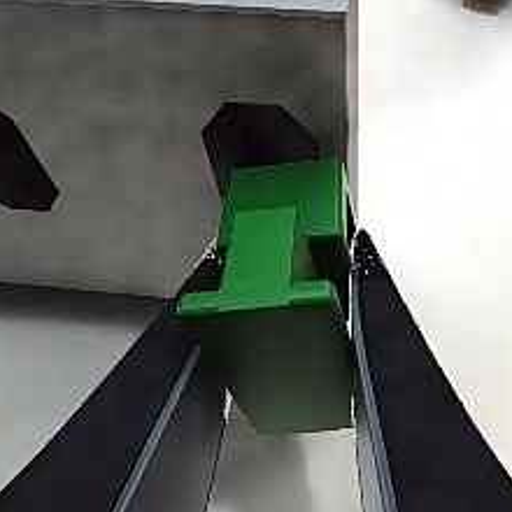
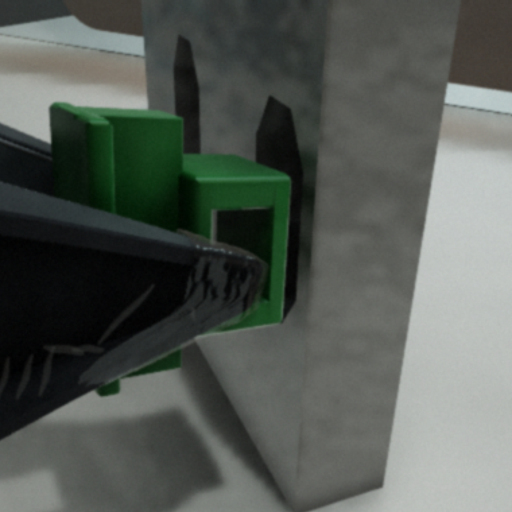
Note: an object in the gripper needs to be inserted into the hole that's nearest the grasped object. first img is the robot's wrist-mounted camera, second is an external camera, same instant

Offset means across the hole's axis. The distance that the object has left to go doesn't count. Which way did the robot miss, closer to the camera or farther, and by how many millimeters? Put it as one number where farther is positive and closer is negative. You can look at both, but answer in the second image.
-7.1 mm
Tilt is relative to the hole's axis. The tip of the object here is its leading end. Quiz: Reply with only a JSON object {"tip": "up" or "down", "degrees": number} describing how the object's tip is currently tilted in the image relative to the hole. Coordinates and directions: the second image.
{"tip": "down", "degrees": 3}
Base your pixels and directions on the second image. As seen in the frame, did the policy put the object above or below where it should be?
Below
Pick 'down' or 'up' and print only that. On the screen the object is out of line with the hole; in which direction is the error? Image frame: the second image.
down
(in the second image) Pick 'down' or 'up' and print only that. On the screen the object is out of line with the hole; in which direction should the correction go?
up
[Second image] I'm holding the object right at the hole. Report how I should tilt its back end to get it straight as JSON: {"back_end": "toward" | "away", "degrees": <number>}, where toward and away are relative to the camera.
{"back_end": "away", "degrees": 8}
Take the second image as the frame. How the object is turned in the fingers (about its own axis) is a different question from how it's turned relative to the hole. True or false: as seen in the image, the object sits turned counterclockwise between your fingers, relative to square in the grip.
True
